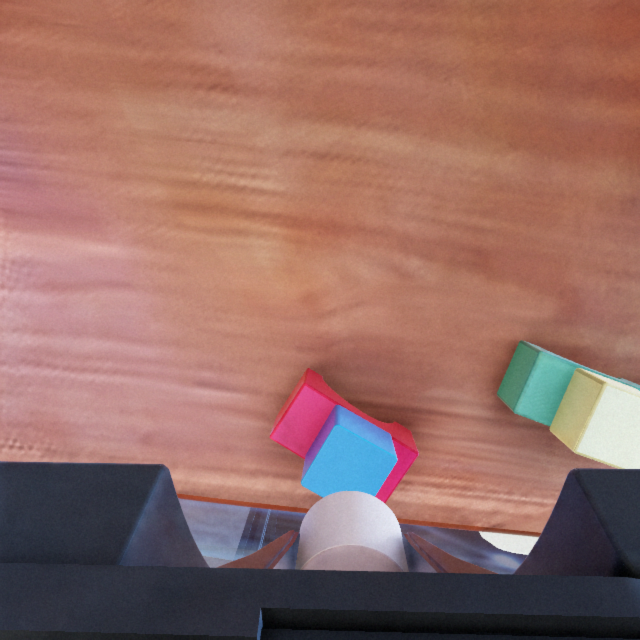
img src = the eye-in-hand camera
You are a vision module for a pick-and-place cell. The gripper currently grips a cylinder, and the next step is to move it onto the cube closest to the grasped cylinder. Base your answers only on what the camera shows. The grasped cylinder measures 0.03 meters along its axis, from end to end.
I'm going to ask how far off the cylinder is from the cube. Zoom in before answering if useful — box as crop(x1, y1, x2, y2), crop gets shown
crop(170, 280, 510, 620)
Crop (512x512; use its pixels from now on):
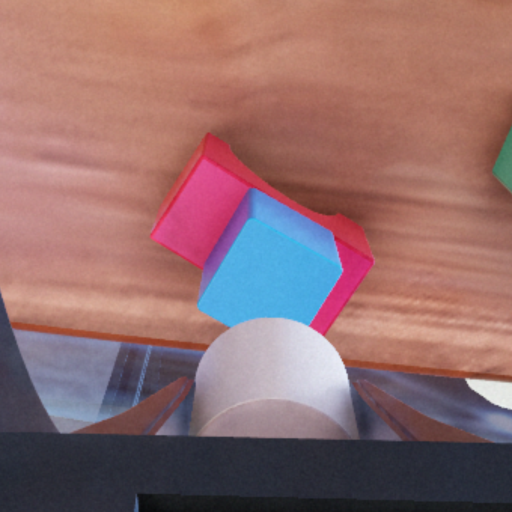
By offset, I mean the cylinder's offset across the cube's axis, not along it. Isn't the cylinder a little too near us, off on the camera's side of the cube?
Yes
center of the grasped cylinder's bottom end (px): (271, 389)
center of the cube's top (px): (269, 288)
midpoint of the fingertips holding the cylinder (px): (266, 399)
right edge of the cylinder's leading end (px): (348, 388)
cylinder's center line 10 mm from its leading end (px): (272, 418)
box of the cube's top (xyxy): [194, 215, 345, 360]
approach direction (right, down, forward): [0.03, -0.14, 0.99]
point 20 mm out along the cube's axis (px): (270, 321)
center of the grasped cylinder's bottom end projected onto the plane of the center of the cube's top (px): (266, 255)
